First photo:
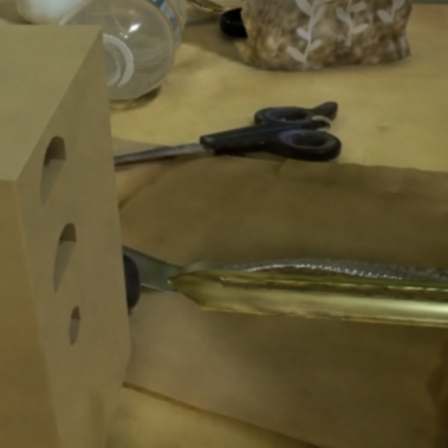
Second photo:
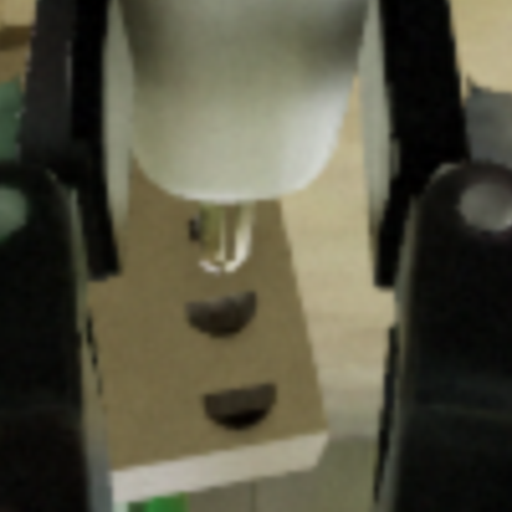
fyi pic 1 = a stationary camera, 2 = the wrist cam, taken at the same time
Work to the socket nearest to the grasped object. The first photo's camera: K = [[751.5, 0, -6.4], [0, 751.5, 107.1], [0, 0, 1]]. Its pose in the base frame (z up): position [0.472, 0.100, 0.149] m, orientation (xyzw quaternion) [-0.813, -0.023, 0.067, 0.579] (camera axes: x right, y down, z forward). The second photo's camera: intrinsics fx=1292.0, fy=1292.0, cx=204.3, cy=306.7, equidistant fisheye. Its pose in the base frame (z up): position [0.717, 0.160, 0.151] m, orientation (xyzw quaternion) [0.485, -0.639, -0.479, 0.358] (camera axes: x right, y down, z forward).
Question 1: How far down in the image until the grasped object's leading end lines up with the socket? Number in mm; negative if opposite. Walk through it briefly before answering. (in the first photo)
Leading end at x=168, y=280, socket at x=64, y=249
Gap along the axis ≈ 19.8 mm
Pushed straight in, it lands at x=64, y=266
Its miss has a component of 16.6 px down in the image
Scale that way ≈ 5.26 px/mm
Offset = 16.6 / 5.26 = 3.2 mm
Answer: -3.2

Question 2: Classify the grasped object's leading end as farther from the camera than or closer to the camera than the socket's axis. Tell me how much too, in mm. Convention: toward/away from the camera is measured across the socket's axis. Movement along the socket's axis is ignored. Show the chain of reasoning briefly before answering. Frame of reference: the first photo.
The first photo: leading end at x=168, y=280, socket at x=64, y=249
The second photo: leading end at x=225, y=271, socket at x=223, y=316
Let g be the gap along the axis, d the offset away from the first photo's camera, and s the offset downward in the first photo
s ≈ 3.2 mm
In the first photo it looks 19.5 mm out along the axis: 0.96 g + 0.28 d = 19.5
In the second photo it looks 0.4 mm across the axis (right is positive): -0.85 d + 0.52 s = 0.4
Solving: g = 19.9 mm, d = 1.5 mm
Answer: 1.5 mm farther

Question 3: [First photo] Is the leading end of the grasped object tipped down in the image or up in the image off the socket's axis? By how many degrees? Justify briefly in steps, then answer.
Leading end at x=168, y=280
30 mm back along its center line: x=348, y=298
If it were straight, that would be at x=347, y=304
The difference has a component of 5.9 px up in the image
At about 6.08 px/mm, that's 5.9 / 6.08 = 1.0 mm
Its rear end leans asin(1.0 / 30) = 2° that way, so its leading end points down in the image
Answer: 2 degrees down
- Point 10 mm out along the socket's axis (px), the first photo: x=115, y=256
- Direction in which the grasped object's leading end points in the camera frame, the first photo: [-0.92, -0.01, 0.40]
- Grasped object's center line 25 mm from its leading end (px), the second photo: x=228, y=233
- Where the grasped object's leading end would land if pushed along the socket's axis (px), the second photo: x=225, y=300

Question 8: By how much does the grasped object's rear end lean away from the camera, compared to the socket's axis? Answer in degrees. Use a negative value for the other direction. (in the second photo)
-3

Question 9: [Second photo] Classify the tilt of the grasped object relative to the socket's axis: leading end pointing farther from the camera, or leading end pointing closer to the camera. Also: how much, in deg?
3 degrees farther
